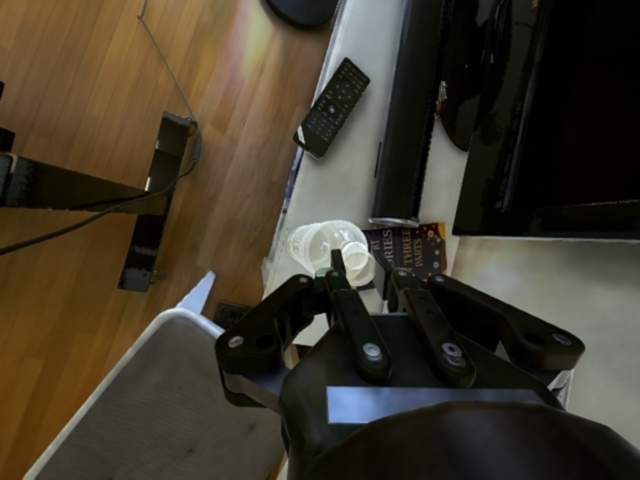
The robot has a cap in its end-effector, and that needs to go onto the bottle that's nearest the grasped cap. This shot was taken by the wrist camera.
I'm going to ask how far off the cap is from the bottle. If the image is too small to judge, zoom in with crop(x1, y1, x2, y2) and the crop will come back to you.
crop(320, 210, 420, 310)
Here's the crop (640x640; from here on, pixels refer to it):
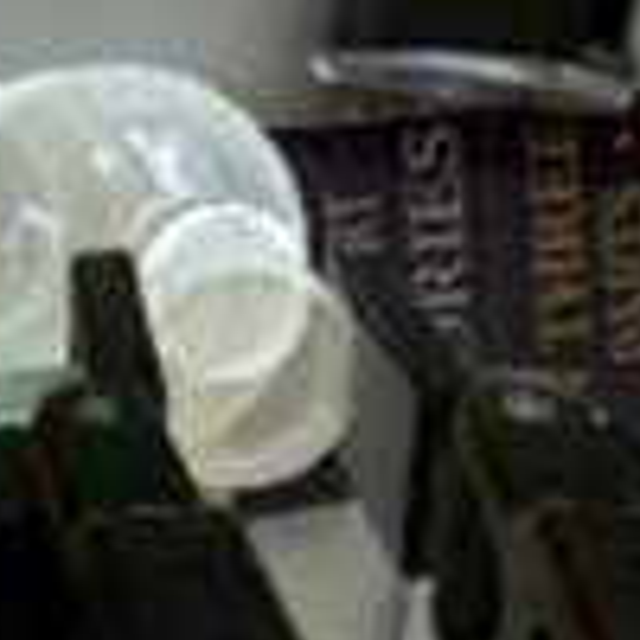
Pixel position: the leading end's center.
x=226, y=349
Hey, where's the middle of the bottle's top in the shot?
x=236, y=294
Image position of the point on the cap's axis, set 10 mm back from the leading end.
x=242, y=375
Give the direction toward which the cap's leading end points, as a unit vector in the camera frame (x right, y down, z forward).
[-0.02, -0.18, 0.98]
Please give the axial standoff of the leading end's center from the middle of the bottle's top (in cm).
0.8 cm
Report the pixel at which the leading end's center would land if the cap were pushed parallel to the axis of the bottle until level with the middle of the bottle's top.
x=198, y=340
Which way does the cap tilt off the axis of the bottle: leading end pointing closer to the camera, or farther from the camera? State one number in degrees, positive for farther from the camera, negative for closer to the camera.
12
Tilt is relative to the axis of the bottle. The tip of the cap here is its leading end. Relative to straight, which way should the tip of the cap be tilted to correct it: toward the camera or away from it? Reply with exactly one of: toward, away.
toward
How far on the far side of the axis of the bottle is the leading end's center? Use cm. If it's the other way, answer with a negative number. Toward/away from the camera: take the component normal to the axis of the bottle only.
-0.3
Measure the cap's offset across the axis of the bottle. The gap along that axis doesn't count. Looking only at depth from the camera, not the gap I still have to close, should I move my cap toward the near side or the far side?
Toward the far side.
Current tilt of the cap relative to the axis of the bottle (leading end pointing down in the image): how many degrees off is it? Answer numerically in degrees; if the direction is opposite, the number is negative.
-12
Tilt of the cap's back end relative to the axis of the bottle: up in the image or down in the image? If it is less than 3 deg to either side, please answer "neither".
down
